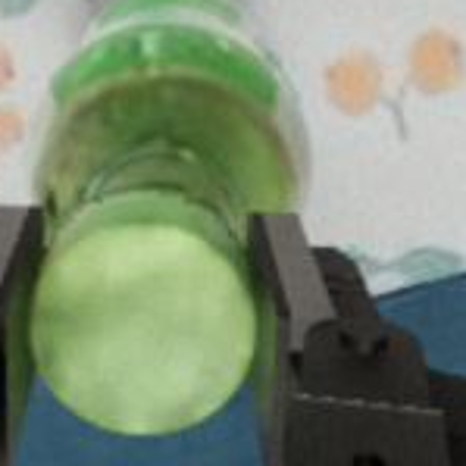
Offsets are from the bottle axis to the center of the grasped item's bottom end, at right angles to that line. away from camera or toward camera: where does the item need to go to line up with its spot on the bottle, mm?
away from camera, 2.2 mm
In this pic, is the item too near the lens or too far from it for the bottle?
Too near
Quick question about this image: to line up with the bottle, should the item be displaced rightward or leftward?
It should be displaced rightward.
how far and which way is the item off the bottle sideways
1.8 mm left
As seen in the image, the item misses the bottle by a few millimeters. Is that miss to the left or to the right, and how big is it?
To the left, 1.8 mm
